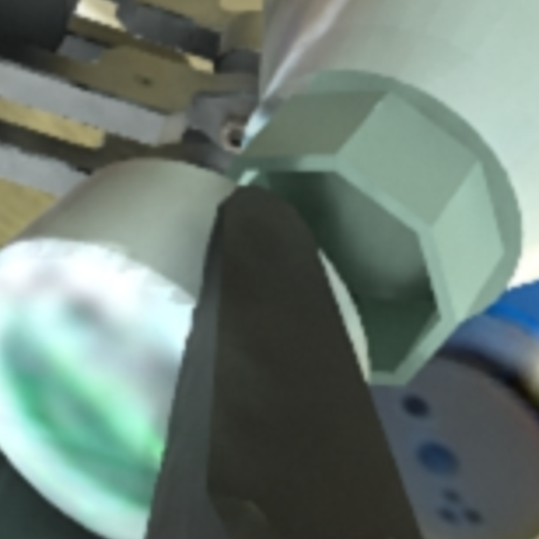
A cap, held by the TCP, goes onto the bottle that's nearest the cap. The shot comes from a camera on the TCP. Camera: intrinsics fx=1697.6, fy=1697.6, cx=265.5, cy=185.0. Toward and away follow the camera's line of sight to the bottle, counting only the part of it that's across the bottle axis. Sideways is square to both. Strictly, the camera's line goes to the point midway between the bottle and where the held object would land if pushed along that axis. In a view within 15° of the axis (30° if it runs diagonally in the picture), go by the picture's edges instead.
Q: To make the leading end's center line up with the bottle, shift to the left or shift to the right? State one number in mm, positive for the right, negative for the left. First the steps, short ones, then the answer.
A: Leading end at (206, 314), bottle at (321, 274)
Gap along the axis ≈ 9.5 mm
Pushed straight on, it lands at (257, 251)
Its miss has a component of 64.4 px to the left
Scale that way ≈ 11.54 px/mm
Offset = 64.4 / 11.54 = 5.6 mm
Answer: 5.6

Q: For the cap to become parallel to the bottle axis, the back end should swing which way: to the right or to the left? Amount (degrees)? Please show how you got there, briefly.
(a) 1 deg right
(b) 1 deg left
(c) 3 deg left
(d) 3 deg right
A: Leading end at (206, 314)
10 mm back along its center line: (142, 382)
If it were straight, that would be at (147, 387)
The difference has a component of 6.6 px to the left
At about 12.67 px/mm, that's 6.6 / 12.67 = 0.5 mm
Its back end leans asin(0.5 / 10) = 3° that way, so its leading end points to the right
Answer: d

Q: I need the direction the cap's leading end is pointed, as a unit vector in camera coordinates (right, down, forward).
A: [0.48, -0.48, 0.73]

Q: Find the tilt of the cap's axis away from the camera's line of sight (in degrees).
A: 47 deg

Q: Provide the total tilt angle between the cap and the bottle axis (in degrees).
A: 3 deg
